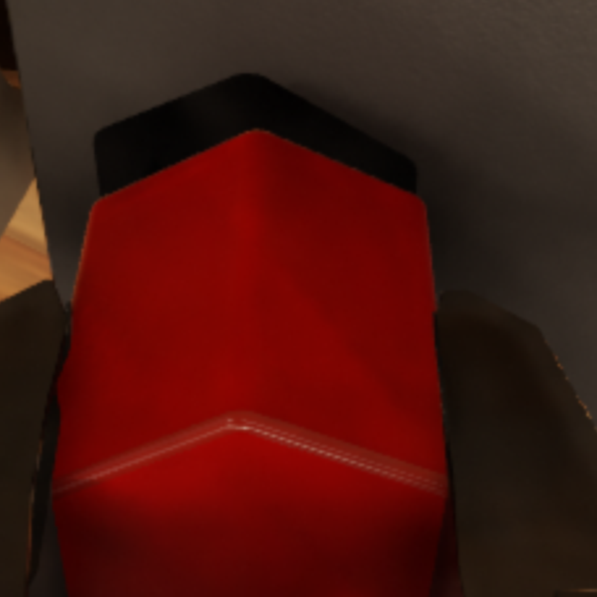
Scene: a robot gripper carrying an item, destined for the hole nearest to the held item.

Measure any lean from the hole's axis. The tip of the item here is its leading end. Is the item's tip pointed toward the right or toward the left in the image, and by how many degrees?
Toward the left, 10.2°

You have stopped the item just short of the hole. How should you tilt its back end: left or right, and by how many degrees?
Left, 10.2°

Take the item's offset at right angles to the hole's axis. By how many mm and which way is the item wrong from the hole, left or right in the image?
2.1 mm right

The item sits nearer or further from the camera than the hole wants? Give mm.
Nearer, 1.2 mm.

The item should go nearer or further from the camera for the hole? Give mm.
Further, 1.2 mm.

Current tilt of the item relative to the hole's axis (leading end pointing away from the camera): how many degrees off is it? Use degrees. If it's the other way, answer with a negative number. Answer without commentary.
-1.2
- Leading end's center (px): (261, 265)
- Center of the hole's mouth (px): (255, 220)
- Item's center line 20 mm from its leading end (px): (261, 399)
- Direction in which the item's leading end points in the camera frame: [-0.05, -0.64, 0.77]
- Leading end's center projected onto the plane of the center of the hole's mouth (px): (274, 217)
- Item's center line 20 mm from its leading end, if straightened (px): (229, 390)
